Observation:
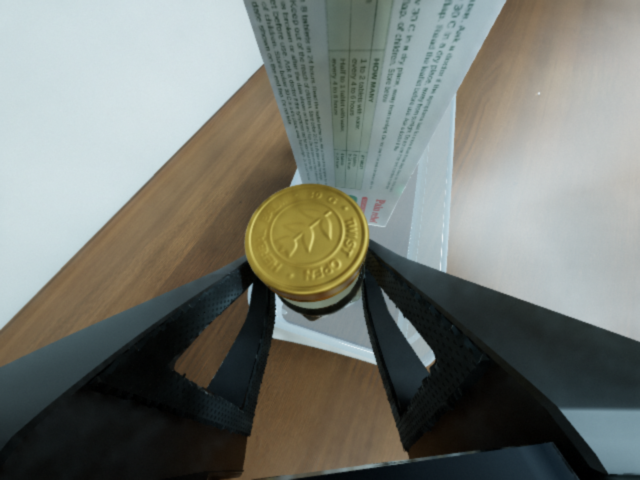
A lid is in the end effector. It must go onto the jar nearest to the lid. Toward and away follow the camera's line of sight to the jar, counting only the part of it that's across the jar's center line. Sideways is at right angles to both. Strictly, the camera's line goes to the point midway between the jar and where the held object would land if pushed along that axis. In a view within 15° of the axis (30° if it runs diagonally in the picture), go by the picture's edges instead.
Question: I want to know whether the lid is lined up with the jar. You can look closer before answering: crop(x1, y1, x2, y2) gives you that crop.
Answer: crop(220, 170, 420, 370)
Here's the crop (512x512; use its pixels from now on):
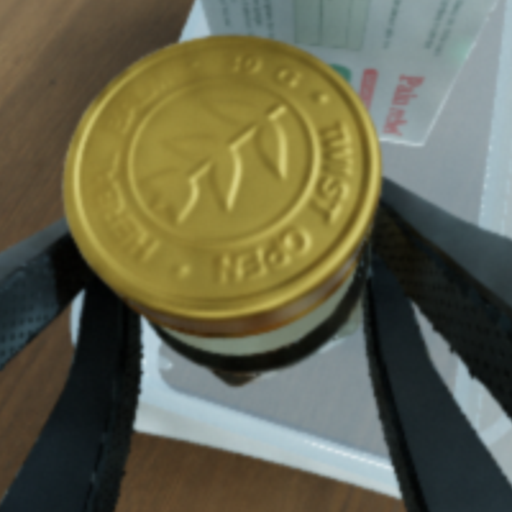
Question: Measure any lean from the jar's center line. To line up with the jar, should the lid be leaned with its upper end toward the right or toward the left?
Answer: Its upper end should be leaned toward the left.
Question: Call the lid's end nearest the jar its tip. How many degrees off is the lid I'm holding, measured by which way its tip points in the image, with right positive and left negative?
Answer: -3°
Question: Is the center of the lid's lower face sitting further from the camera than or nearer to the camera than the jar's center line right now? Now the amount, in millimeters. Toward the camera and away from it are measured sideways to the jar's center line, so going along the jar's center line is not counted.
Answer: 4 mm further
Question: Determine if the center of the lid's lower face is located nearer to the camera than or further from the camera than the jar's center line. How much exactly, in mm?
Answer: 4 mm further
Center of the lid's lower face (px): [228, 189]
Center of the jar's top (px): [239, 227]
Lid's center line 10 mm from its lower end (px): [219, 155]
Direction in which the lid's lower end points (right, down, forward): [0.06, 0.44, 0.90]
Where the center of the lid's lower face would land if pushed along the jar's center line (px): [233, 201]
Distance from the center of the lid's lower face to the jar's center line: 4 mm
